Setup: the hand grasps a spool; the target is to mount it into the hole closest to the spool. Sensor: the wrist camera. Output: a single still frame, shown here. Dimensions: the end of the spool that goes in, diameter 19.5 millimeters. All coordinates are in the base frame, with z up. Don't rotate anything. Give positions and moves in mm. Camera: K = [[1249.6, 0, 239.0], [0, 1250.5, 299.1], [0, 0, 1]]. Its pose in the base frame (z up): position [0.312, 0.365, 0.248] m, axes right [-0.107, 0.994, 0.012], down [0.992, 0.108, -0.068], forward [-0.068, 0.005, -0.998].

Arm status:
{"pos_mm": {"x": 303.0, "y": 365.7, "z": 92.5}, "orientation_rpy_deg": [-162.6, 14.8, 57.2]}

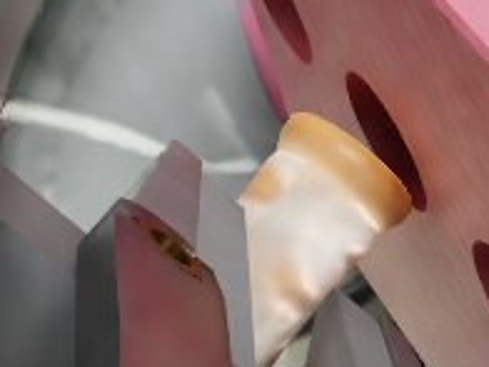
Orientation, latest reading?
[-162.6, 14.8, 57.2]
